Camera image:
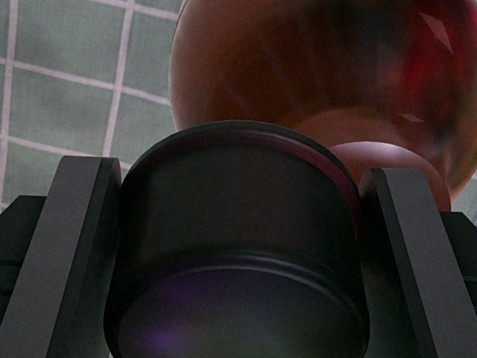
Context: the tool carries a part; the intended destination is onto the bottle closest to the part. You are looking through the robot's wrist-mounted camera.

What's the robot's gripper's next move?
Swing the part's back end 6° towards the camera, pivoting on its leading end. Move the part 16.6 mm right and 4.9 mm away from the camera. Then slide it straight on.
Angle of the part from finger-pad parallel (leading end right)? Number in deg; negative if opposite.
1
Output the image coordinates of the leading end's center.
(238, 217)
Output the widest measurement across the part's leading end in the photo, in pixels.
243
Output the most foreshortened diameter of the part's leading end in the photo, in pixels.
177
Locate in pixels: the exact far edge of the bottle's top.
(361, 287)
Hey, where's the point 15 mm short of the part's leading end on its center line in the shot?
(236, 305)
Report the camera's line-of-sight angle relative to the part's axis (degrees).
44
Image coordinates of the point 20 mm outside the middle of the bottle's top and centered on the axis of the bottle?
(382, 325)
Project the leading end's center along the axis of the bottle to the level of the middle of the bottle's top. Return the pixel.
(239, 202)
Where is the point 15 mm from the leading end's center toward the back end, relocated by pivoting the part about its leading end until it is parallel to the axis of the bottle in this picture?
(236, 296)
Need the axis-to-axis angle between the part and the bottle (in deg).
6
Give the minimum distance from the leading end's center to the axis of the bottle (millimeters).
17.4
